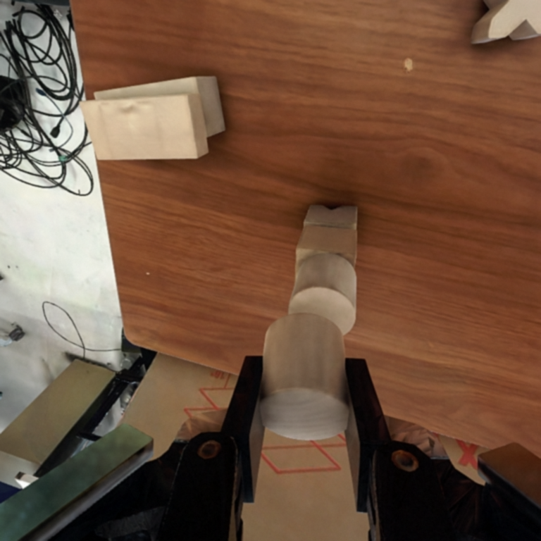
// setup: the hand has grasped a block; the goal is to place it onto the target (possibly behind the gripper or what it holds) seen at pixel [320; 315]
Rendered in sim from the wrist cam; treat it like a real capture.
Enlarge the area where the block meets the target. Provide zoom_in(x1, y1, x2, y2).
zoom_in(150, 200, 400, 450)
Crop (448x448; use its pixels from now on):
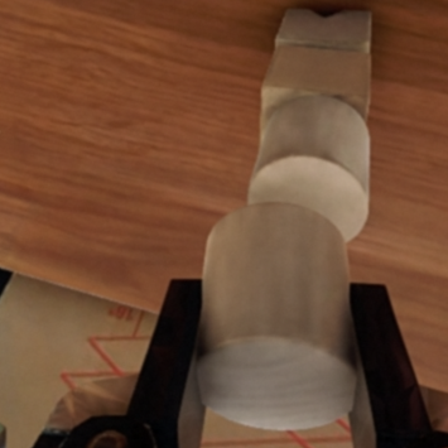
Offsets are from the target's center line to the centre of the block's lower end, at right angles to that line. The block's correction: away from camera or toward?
Away from the camera.
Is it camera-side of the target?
Yes.
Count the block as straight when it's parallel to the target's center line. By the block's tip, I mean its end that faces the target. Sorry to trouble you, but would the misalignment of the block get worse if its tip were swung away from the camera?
No
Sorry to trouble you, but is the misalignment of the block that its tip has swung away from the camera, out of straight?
No
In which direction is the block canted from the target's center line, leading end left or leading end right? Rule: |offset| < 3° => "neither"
left
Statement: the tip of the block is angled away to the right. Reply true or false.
false
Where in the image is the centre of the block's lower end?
[275, 250]
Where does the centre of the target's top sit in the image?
[305, 206]
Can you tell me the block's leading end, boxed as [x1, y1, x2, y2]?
[206, 201, 346, 294]
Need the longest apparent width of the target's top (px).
122 px
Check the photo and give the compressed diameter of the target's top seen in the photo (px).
94 px
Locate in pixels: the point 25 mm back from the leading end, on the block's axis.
[275, 363]
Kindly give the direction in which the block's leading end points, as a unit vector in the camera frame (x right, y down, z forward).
[0.09, -0.60, 0.80]
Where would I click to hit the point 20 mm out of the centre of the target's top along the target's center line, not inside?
[296, 266]
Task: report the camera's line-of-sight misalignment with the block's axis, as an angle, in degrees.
49.0°
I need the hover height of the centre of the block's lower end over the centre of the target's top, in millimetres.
20.0 mm
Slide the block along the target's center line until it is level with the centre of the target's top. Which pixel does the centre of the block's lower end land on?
[288, 192]
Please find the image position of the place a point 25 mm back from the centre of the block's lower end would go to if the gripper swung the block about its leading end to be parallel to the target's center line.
[254, 351]
